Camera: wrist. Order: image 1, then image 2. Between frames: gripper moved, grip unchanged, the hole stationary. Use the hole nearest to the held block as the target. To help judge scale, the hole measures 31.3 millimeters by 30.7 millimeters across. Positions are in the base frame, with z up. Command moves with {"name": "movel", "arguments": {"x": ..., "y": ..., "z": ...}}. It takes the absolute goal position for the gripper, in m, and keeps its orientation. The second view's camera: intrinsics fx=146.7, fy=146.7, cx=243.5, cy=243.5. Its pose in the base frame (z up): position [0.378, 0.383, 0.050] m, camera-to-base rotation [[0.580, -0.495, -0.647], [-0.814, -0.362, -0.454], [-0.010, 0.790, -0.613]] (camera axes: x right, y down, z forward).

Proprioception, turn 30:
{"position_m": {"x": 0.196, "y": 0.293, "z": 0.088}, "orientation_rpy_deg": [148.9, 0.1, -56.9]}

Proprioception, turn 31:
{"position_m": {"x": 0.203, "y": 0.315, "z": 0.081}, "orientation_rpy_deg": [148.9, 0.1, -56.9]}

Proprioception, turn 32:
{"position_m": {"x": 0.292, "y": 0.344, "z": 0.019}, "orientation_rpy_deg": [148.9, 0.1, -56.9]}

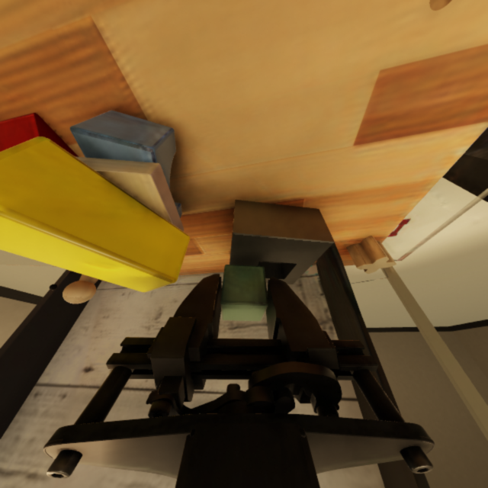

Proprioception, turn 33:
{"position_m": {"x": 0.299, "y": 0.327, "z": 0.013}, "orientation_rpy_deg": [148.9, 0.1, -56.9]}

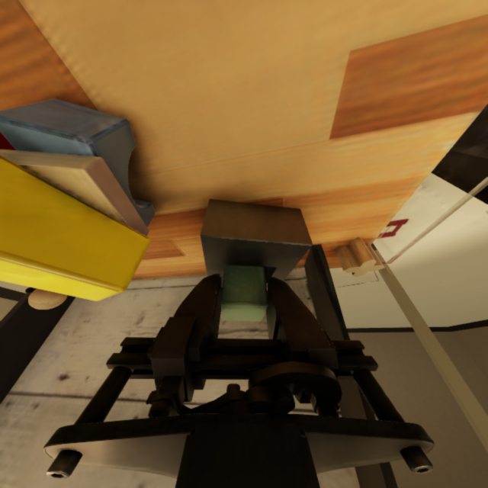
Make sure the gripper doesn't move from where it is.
{"name": "movel", "arguments": {"x": 0.299, "y": 0.327, "z": 0.013}}
